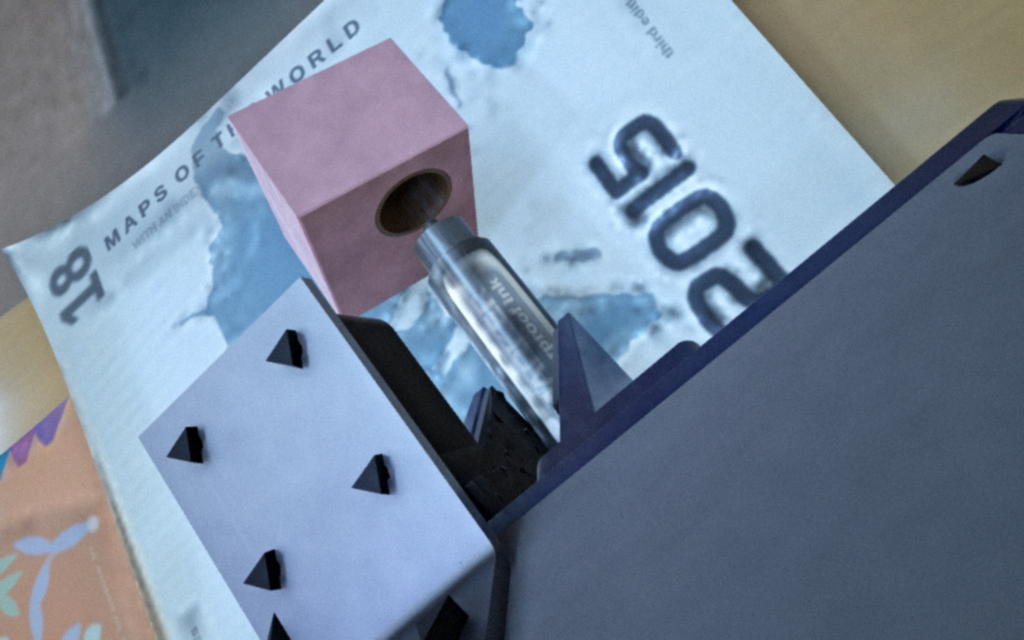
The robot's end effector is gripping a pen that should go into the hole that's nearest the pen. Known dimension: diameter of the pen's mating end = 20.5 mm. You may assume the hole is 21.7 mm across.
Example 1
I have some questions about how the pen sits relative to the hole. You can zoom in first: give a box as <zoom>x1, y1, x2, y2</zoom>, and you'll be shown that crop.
<zoom>250, 130, 560, 440</zoom>
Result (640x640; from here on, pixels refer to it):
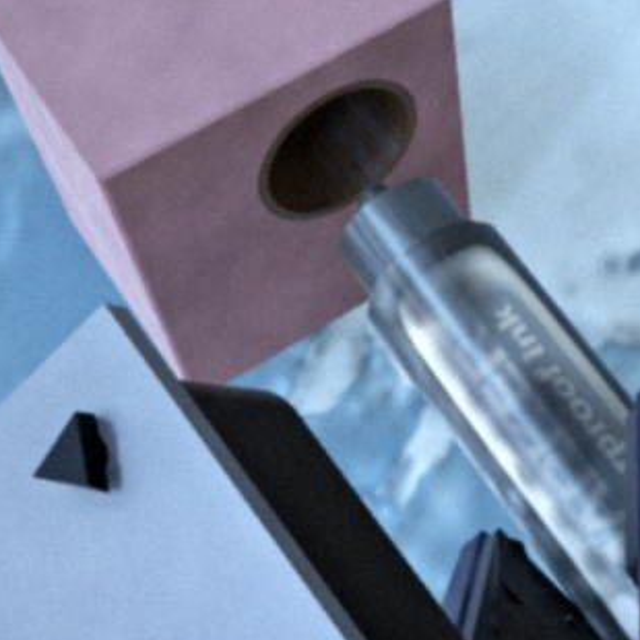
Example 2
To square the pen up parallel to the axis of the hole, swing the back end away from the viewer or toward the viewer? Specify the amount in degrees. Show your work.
If it were straight, the pen would be seen about 57° from end-on
It's seen about 62° from end-on
Its back end leans 62 - 57 = 5° away from the viewer, so its leading end points toward the viewer
Answer: toward, 5°
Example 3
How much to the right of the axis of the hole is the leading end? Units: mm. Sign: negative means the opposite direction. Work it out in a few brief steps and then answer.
Leading end at [366, 188], hole at [339, 152]
Gap along the axis ≈ 7.0 mm
Pushed straight in, it lands at [338, 153]
Its miss has a component of 1.3 px to the left
Scale that way ≈ 7.5 px/mm
Offset = 1.3 / 7.5 = 0.2 mm
Answer: -0.2
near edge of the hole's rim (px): [308, 113]
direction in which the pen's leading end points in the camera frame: [-0.58, -0.75, 0.31]
